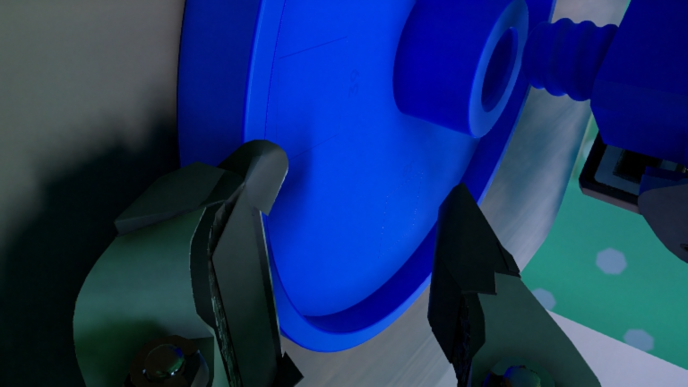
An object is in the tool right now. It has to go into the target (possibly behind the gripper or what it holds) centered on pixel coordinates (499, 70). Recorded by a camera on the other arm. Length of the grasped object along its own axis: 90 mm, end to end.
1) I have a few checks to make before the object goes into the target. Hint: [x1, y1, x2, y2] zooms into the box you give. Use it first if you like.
[358, 0, 688, 330]
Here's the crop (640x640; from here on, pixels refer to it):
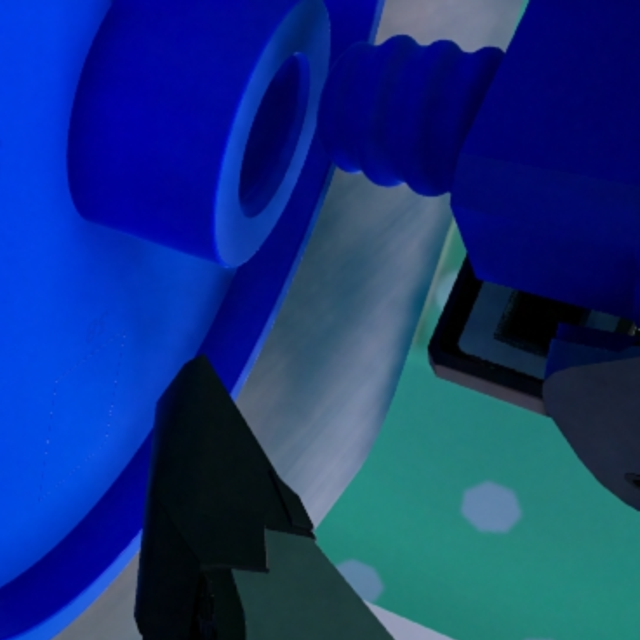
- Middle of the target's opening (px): [274, 137]
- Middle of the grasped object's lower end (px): [339, 99]
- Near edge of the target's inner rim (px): [249, 132]
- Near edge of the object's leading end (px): [316, 92]
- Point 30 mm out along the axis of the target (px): [468, 189]
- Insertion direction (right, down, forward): [-0.83, -0.34, 0.45]
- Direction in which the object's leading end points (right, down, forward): [-0.75, -0.31, 0.58]
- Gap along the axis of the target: 7.7 mm
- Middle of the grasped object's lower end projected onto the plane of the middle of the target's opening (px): [291, 87]
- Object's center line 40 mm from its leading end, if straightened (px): [620, 168]
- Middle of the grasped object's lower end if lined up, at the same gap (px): [321, 150]
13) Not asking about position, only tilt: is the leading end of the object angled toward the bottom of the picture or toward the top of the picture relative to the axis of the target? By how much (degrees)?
Down, 3°
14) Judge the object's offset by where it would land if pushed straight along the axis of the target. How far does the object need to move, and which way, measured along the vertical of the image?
7.9 mm toward the bottom
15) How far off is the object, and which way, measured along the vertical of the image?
7.9 mm toward the top
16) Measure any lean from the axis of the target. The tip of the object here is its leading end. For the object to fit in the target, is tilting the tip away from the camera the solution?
No
